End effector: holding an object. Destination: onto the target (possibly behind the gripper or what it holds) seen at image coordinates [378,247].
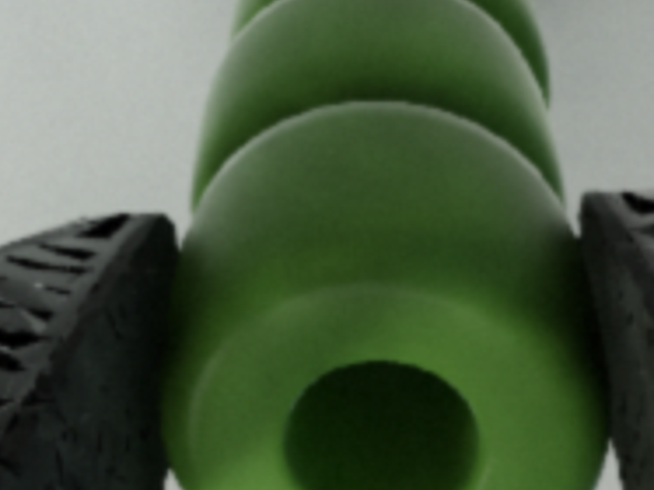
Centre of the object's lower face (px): [379, 258]
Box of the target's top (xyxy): [197, 84, 562, 399]
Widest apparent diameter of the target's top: 365 px
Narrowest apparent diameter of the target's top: 311 px
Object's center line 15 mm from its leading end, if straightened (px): [386, 400]
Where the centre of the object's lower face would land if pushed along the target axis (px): [378, 245]
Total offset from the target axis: 0.02 cm
